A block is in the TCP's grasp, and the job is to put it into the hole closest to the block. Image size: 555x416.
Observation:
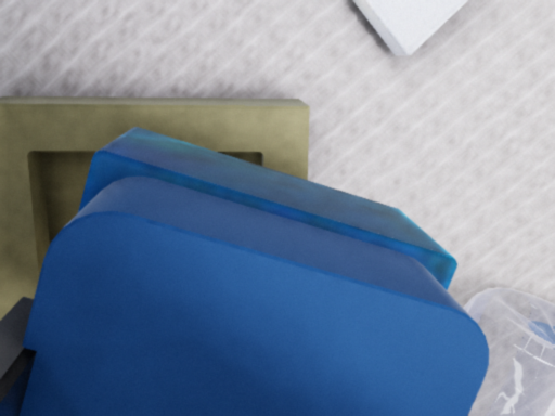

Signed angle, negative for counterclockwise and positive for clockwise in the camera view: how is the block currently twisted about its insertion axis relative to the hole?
18°
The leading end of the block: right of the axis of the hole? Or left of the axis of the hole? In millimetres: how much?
21.9 mm right
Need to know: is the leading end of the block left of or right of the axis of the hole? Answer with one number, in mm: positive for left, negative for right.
-21.9
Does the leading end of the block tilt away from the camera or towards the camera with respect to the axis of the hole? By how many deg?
1 deg away
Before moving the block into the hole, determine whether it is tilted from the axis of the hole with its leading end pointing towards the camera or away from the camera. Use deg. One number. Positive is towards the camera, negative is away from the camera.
-1
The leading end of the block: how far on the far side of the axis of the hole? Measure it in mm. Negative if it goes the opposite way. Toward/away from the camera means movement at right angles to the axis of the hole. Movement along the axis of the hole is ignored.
-8.9
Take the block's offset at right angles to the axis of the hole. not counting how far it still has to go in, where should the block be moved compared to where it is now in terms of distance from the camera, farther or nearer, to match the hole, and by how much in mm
farther, 8.9 mm
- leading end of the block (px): [230, 297]
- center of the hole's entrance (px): [151, 261]
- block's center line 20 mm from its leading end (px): [229, 336]
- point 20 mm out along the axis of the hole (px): [140, 287]
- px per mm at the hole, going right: 3.5
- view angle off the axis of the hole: 22 deg
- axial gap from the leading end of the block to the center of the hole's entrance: 35.1 mm
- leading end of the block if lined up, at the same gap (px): [130, 312]
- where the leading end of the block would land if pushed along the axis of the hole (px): [231, 249]
